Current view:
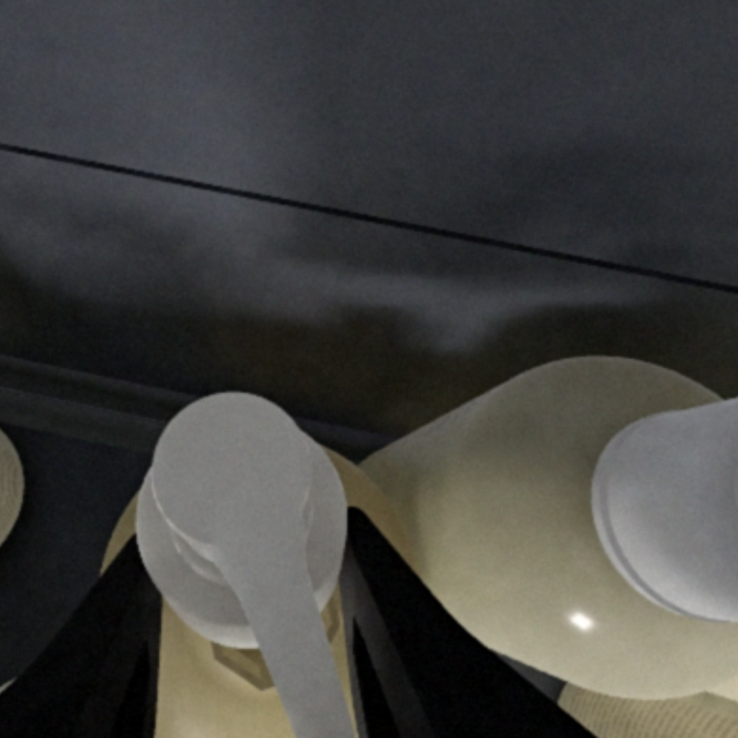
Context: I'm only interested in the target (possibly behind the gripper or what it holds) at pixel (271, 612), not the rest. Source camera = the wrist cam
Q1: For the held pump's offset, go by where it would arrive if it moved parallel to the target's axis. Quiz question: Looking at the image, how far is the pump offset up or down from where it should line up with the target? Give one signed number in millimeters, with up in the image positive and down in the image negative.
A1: +11.3 mm

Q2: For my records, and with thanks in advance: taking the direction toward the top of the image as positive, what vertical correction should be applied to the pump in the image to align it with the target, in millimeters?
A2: -11.3 mm

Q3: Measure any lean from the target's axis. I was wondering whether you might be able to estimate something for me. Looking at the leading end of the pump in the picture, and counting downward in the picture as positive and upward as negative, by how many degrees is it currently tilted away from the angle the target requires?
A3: +13°

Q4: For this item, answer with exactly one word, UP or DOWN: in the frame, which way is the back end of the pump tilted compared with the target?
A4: UP

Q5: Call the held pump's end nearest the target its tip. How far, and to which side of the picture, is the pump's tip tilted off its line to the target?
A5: 5° to the right

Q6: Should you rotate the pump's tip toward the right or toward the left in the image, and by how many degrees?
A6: Toward the left, 5°

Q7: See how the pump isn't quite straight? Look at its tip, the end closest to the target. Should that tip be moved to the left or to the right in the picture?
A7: Left

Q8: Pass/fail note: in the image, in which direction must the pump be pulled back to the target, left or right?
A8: Right
